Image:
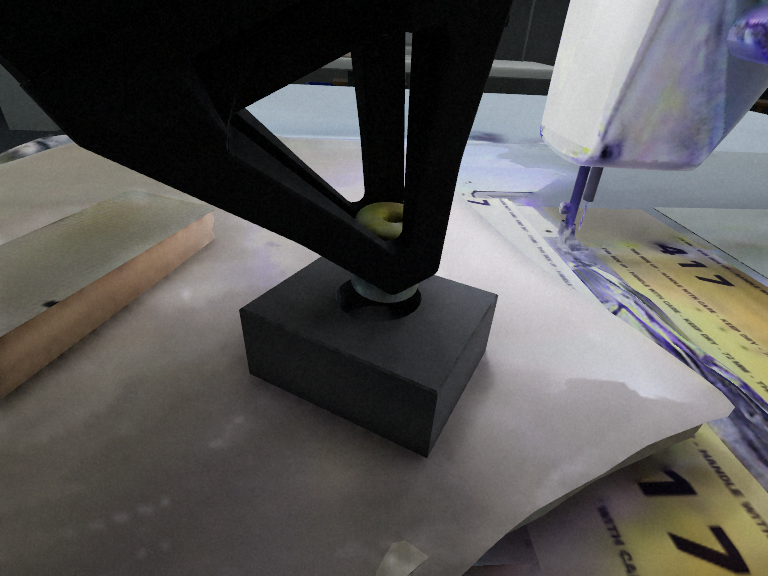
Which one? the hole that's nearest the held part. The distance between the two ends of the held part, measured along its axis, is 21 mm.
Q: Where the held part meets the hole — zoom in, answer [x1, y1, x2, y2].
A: [240, 180, 450, 390]
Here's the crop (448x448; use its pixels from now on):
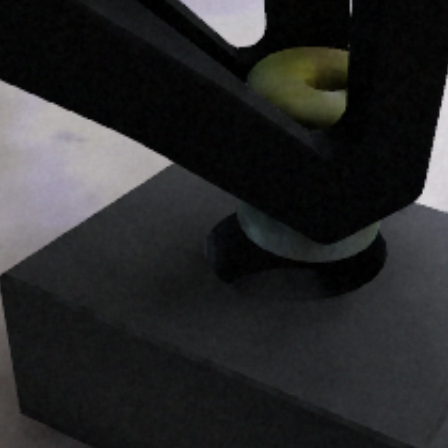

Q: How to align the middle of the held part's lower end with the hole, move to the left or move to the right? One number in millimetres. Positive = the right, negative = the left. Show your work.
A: Lower end at (308, 216), hole at (296, 246)
Gap along the axis ≈ 5.5 mm
Pushed straight in, it lands at (306, 249)
Its miss has a component of 10.6 px to the right
Scale that way ≈ 7.09 px/mm
Offset = 10.6 / 7.09 = 1.5 mm
Answer: -1.5

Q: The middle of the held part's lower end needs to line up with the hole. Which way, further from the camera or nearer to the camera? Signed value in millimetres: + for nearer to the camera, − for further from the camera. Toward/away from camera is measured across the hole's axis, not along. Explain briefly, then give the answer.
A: Lower end at (308, 216), hole at (296, 246)
Gap along the axis ≈ 5.5 mm
Pushed straight in, it lands at (306, 249)
Its miss has a component of 2.6 px nearer to the camera
Scale that way ≈ 3.89 px/mm
Offset = 2.6 / 3.89 = 0.7 mm
Answer: -0.7

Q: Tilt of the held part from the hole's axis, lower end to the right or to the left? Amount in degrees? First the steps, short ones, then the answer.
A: Lower end at (308, 216)
20 mm back along its center line: (329, 86)
If it were straight, that would be at (316, 79)
The difference has a component of 12.8 px to the right
At about 8.02 px/mm, that's 12.8 / 8.02 = 1.6 mm
Its tail end leans asin(1.6 / 20) = 5° that way, so its lower end points to the left
Answer: left, 5°

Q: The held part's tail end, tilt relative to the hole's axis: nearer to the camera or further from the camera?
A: nearer

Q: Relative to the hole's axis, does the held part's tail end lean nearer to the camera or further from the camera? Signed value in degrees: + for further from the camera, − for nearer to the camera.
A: -5

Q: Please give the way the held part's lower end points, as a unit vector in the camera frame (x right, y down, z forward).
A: [-0.13, 0.79, 0.59]

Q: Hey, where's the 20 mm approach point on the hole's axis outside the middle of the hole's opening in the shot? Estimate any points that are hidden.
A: (302, 117)

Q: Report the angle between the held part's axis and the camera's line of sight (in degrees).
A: 54°
